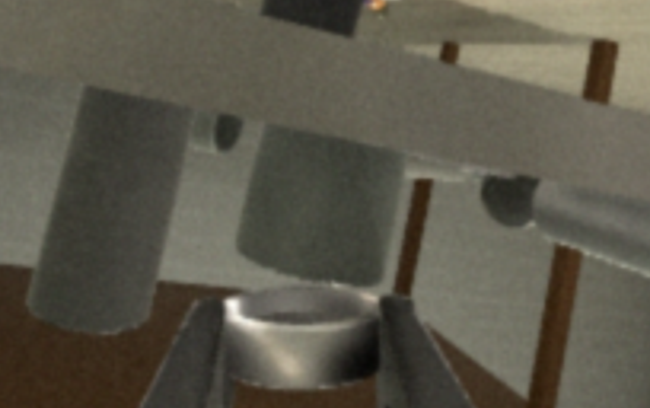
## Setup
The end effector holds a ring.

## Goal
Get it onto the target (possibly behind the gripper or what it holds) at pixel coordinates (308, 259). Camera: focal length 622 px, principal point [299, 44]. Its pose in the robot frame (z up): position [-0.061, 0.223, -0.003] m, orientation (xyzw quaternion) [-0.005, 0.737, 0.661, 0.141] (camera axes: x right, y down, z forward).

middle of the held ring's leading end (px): [301, 304]
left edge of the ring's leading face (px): [219, 303]
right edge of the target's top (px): [384, 278]
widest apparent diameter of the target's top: 154 px
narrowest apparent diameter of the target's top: 38 px
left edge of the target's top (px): [234, 241]
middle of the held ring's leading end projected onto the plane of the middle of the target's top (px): [308, 271]
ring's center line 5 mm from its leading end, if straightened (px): [295, 336]
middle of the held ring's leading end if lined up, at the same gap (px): [302, 289]
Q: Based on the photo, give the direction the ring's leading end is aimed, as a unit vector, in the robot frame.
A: [0.23, 0.02, -0.97]
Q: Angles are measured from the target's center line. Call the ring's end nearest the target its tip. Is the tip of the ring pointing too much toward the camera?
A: No
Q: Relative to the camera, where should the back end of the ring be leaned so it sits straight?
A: Away from the camera
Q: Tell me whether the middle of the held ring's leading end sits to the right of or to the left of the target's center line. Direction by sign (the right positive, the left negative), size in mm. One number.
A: 0.4
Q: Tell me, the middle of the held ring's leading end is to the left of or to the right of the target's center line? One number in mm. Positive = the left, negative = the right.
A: -0.4
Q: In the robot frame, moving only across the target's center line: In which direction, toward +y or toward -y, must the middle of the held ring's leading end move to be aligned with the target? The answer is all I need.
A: +y
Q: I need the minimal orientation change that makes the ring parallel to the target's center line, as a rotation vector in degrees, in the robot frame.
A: [-1, 13, 0]
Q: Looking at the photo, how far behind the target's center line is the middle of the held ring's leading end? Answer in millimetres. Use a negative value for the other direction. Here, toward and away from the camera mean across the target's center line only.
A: -7.4
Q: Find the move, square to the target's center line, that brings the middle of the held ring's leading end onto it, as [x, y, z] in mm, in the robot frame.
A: [1.3, 7.3, 0.0]
